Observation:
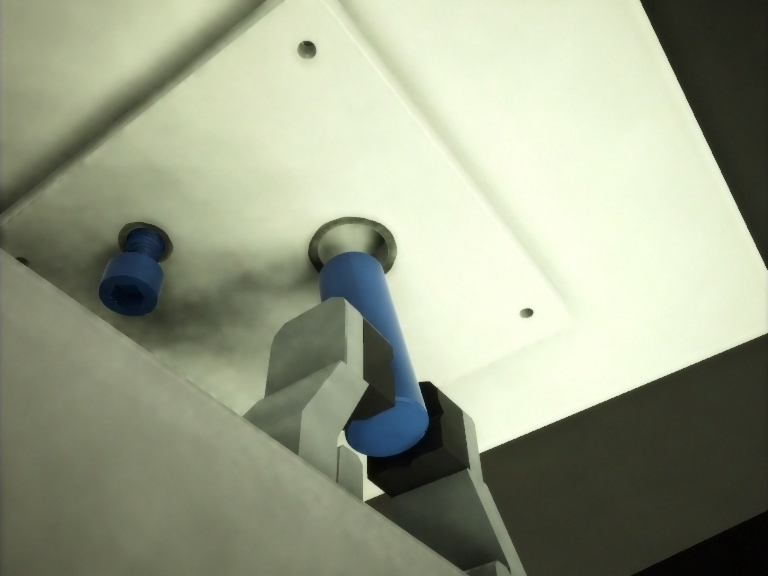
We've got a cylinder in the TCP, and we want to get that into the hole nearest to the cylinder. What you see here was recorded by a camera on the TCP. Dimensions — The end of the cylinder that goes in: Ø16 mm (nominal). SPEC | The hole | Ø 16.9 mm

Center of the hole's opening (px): (352, 252)
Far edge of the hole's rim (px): (352, 278)
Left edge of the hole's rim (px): (317, 251)
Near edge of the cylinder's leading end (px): (350, 250)
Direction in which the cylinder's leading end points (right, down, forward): [-0.18, -0.58, 0.79]
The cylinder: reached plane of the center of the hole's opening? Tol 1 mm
No
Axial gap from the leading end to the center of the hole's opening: 5.7 mm
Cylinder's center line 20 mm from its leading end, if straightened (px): (350, 338)
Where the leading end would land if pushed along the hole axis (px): (351, 262)
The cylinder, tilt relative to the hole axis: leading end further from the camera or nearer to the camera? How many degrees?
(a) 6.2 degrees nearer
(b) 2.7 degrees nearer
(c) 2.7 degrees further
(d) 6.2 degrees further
d
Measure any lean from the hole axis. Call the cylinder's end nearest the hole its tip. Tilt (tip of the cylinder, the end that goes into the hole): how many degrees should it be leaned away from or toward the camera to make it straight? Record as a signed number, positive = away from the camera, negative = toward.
-6.2°
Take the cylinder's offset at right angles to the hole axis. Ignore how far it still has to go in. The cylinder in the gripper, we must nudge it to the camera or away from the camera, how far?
To the camera, 3.5 mm.
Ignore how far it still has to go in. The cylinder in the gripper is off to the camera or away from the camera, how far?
Away from the camera, 3.5 mm.
